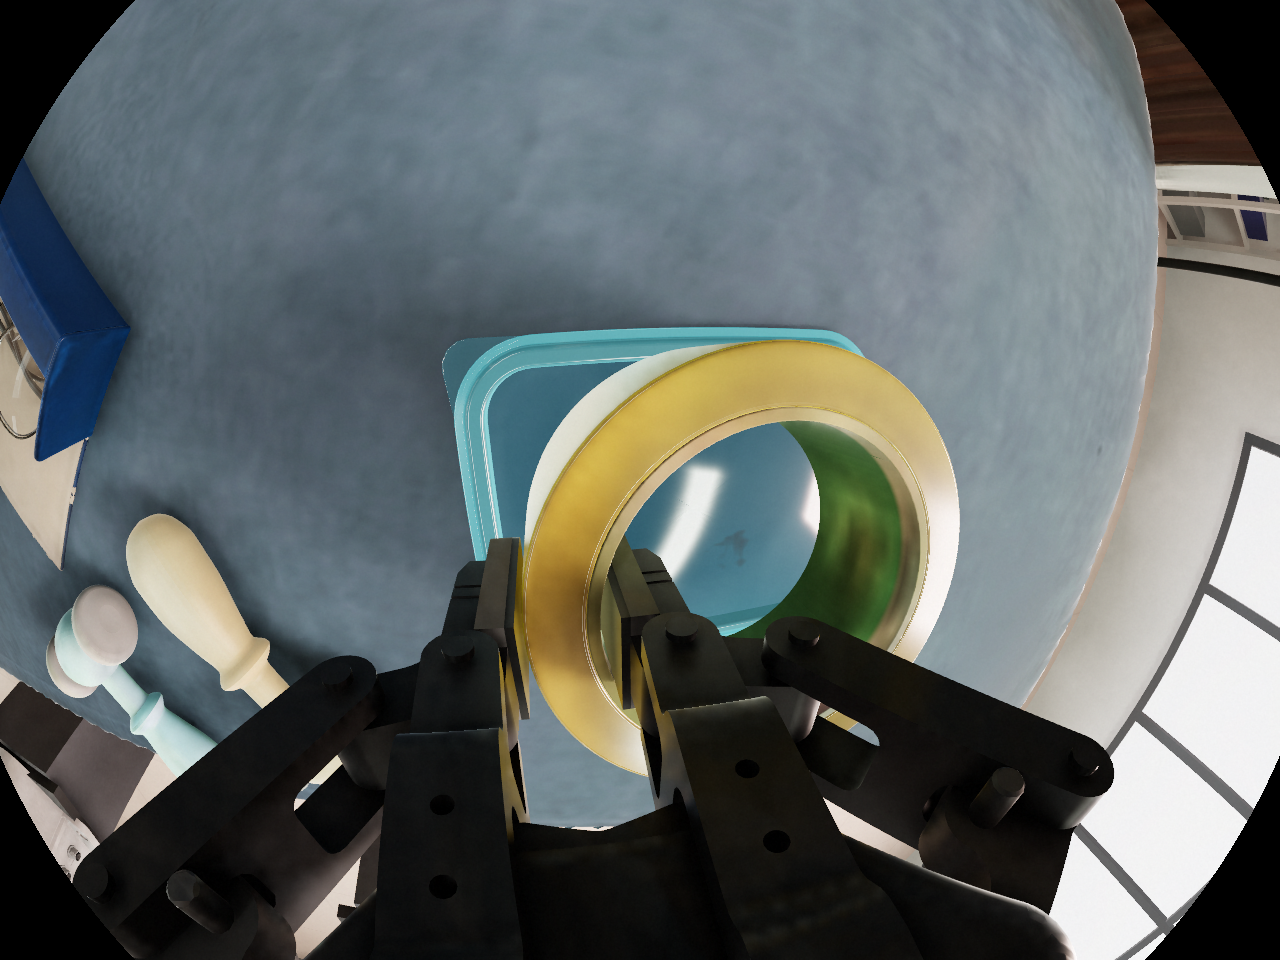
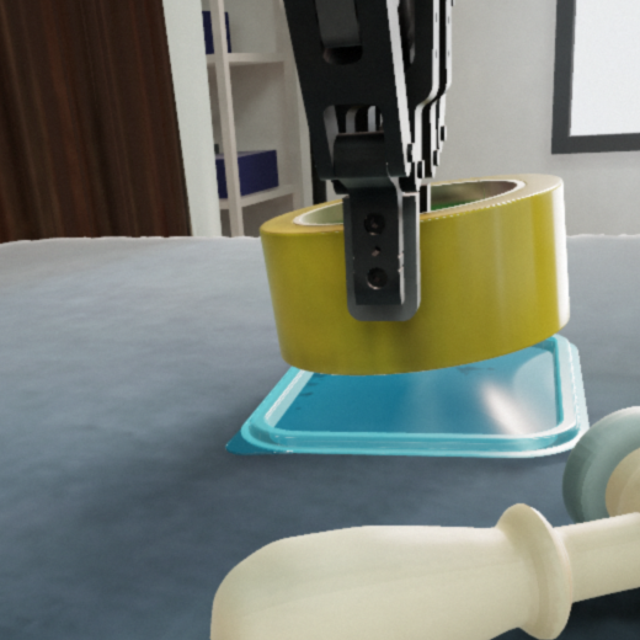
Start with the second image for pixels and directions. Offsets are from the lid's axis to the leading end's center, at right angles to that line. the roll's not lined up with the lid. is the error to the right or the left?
to the left

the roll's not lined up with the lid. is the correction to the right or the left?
to the right

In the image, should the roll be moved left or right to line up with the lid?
Right

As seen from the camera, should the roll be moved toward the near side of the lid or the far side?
far

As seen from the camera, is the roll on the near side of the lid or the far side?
near

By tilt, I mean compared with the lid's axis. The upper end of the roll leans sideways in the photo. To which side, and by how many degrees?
Left, 5°
